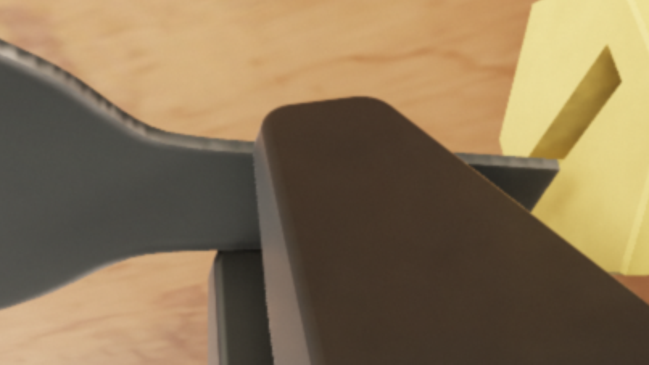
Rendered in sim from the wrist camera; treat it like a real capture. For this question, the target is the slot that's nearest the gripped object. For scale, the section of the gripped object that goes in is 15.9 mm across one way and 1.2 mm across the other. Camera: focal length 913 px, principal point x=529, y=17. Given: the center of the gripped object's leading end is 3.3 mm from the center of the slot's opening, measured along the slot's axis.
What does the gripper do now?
Swing the gripped object's tail end 3° toward the viewer, pivoting on its leading end. Shift the gripped object 8.3 mm toward the top of the picture. Then slide it straight in.

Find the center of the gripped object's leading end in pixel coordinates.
x=533, y=202

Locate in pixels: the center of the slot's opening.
x=571, y=122

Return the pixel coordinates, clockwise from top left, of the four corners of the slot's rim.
x=607, y=43, x=622, y=81, x=537, y=194, x=527, y=157

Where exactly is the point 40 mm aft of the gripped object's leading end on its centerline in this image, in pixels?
x=99, y=198

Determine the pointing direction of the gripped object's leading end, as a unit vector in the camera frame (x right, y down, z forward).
[0.91, 0.09, 0.40]

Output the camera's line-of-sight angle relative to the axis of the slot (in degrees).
60°

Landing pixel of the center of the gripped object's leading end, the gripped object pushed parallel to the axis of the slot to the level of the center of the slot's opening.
x=561, y=202

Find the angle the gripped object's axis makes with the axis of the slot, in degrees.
3°
